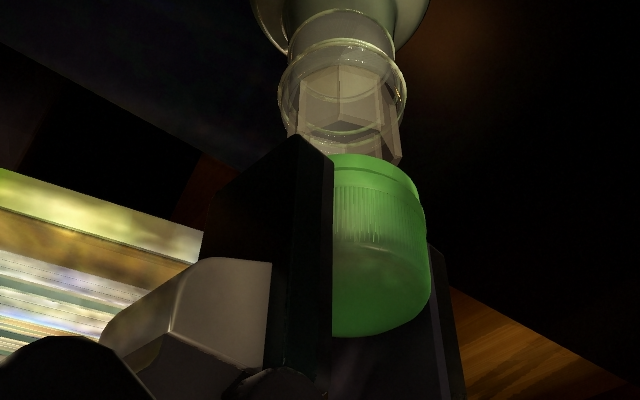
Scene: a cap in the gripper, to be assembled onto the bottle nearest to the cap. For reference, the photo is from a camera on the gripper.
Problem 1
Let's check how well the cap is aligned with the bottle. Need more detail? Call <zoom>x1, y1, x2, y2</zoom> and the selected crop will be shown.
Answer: <zoom>190, 0, 500, 310</zoom>
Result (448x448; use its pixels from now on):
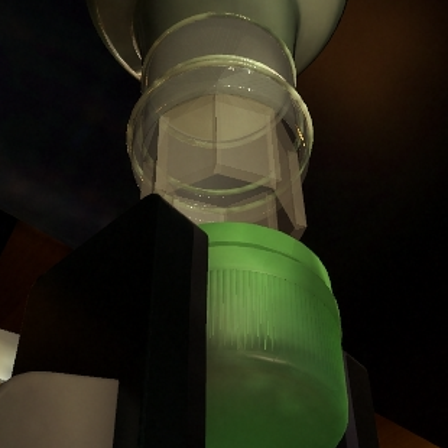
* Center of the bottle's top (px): (221, 231)

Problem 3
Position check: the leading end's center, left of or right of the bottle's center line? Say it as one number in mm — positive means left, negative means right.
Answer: -0.3

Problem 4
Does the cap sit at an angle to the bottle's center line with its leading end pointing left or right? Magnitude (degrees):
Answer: 0°

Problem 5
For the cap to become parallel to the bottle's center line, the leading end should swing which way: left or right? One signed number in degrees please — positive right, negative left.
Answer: 0
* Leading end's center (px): (225, 298)
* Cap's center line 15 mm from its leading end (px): (226, 402)
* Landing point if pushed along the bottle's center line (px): (223, 249)
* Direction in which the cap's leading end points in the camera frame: [0.02, -0.74, 0.68]

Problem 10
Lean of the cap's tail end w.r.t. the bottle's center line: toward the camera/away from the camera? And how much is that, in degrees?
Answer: Away, 1°

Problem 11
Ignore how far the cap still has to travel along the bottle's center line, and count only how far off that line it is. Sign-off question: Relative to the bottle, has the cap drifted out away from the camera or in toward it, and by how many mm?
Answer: Out away from the camera, 3.1 mm

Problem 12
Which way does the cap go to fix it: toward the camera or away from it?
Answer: Toward the camera, 3.1 mm.
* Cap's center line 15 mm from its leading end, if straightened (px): (227, 401)
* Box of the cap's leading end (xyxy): [120, 220, 331, 362]
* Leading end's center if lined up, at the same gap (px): (222, 280)
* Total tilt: 1°
